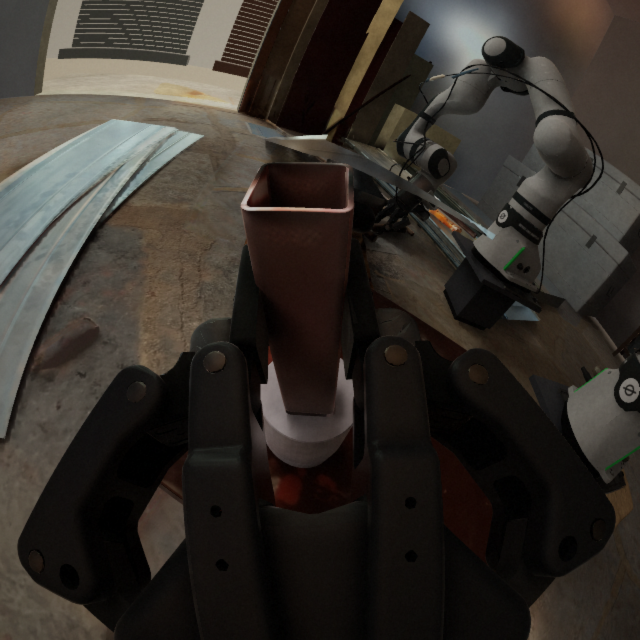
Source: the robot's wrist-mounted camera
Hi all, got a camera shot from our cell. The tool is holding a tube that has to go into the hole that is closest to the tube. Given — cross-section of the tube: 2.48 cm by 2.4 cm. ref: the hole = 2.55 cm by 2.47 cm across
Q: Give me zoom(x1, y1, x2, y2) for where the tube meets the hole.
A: zoom(210, 240, 400, 430)
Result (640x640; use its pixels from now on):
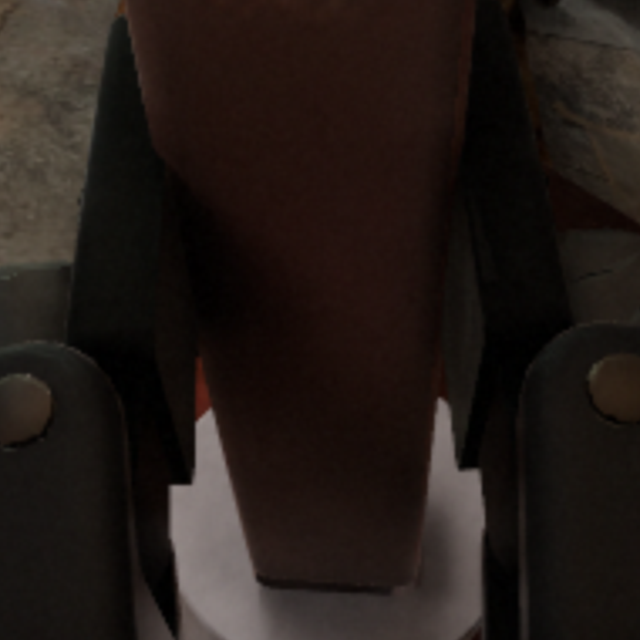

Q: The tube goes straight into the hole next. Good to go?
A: No. Swing the tube's tail end 6° right, pivoting on its leading end. Roll it 3° counterclockwise, as seen from its tail end. Then guide it straight in.

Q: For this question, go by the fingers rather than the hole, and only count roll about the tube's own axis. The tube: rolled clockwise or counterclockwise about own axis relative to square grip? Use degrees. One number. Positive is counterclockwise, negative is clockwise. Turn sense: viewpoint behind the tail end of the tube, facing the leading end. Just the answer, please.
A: -8

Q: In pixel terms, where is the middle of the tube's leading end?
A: [340, 504]

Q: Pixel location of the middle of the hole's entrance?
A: [339, 512]

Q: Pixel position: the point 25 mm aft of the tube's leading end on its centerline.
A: [335, 420]

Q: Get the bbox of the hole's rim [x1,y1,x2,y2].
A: [250, 431, 423, 596]

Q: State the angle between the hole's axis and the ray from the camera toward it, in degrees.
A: 25°

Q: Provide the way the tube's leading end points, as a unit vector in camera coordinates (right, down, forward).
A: [0.00, 0.61, 0.79]

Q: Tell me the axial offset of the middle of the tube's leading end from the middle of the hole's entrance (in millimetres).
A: 2.4 mm

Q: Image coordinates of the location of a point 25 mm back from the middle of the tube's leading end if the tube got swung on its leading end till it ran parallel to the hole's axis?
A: [355, 420]

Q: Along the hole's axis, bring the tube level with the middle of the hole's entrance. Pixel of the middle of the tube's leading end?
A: [338, 511]

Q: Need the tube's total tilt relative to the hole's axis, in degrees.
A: 6°

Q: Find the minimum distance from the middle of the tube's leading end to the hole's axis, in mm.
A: 0.1 mm
